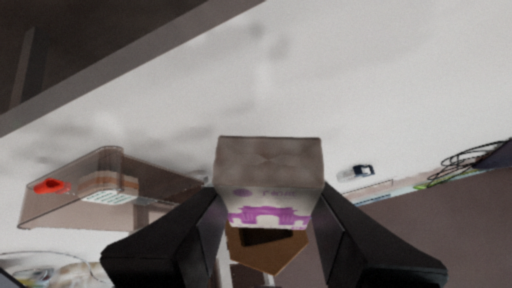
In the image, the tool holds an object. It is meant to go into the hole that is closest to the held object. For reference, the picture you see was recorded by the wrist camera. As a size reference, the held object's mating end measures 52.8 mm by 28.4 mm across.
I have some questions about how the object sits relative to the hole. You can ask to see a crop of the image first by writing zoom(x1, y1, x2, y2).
zoom(160, 110, 320, 270)
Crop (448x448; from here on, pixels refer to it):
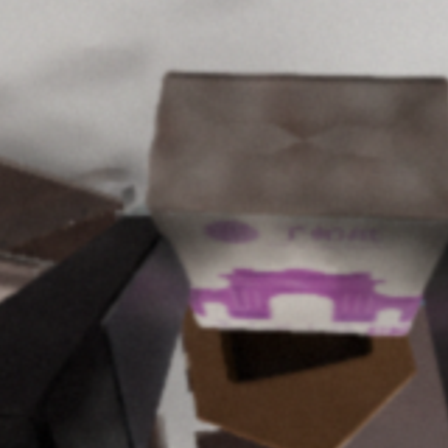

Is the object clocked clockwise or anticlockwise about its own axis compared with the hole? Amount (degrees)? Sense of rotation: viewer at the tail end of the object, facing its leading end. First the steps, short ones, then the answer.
Across its leading end, its midline runs from (200, 275) to (407, 283)
Matched to the hole, that would run from (201, 299) to (403, 259)
So it's rolled about 14° clockwise
Final answer: 14° clockwise

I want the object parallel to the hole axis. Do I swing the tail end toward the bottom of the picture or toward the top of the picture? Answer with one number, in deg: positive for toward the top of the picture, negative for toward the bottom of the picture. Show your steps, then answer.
Leading end at (303, 279)
50 mm back along its center line: (303, 201)
If it were straight, that would be at (292, 227)
The difference has a component of 26.3 px toward the top of the picture
At about 4.94 px/mm, that's 26.3 / 4.94 = 5.3 mm
Its tail end leans asin(5.3 / 50) = 6° that way, so its leading end points toward the bottom of the picture
Final answer: -6

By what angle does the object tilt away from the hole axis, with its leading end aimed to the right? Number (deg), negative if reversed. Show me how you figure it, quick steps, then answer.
Leading end at (303, 279)
50 mm back along its center line: (303, 201)
If it were straight, that would be at (292, 227)
The difference has a component of 11.0 px to the right
At about 5.08 px/mm, that's 11.0 / 5.08 = 2.2 mm
Its tail end leans asin(2.2 / 50) = 3° that way, so its leading end points to the left
Final answer: -3

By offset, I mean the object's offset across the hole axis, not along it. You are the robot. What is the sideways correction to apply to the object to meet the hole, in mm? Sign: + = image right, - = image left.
-7.5 mm

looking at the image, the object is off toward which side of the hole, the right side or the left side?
the right side
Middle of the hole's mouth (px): (293, 329)
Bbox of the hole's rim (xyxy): [214, 274, 375, 387]
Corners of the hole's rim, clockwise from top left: (214, 304), (356, 274), (375, 355), (228, 387)
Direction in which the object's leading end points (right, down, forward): [0.04, 0.51, 0.86]
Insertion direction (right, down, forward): [0.08, 0.42, 0.91]
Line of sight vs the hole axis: 9°

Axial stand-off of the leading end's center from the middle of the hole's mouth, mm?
Hard to tell when looking along the axis: about 89 to 120 mm. A side view would help.
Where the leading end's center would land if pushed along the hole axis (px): (314, 332)
